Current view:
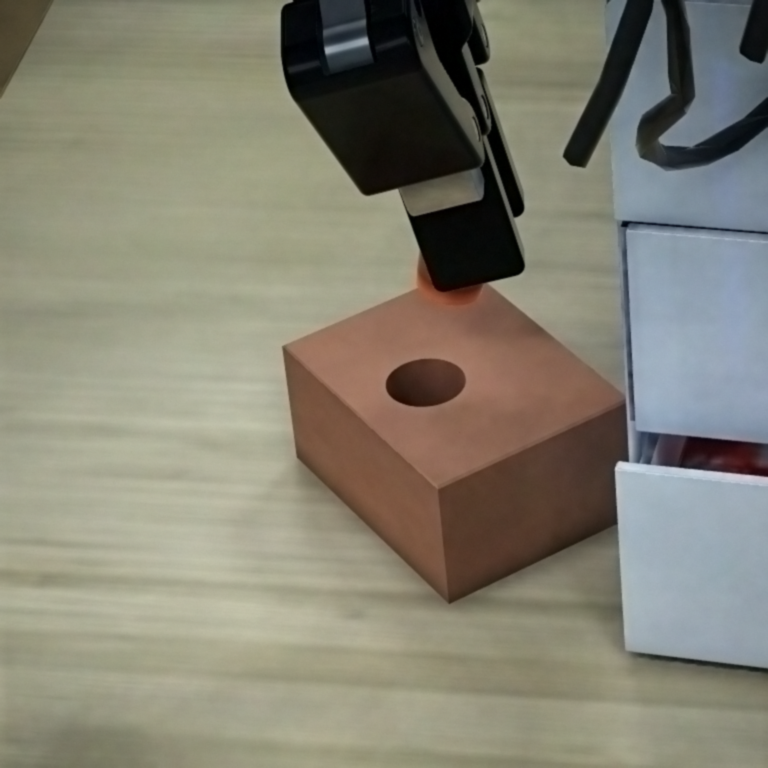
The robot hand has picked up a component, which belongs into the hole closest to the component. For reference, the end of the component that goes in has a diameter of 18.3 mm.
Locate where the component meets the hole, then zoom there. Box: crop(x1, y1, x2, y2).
crop(290, 200, 530, 440)
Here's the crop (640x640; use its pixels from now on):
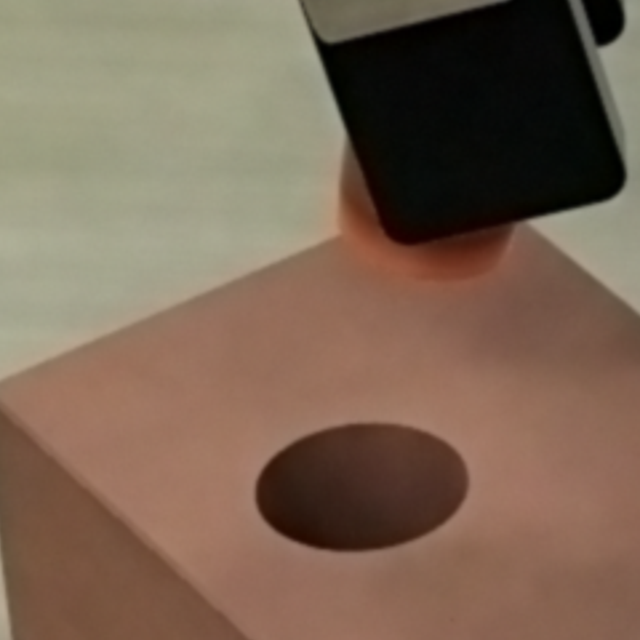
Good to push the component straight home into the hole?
Not yet. Tilt the component's back end 14.8° left, pivoting on its leading end. Move the component 7.4 mm left and 7.3 mm to the near side. Then guide it straight in.
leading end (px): (422, 230)
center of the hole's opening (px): (362, 486)
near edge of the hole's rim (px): (367, 550)
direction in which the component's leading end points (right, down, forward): [-0.17, 0.79, 0.59]
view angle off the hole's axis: 53.5°
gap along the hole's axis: 21.7 mm
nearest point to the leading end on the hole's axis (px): (342, 286)
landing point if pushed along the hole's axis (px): (440, 430)
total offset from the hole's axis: 10.4 mm
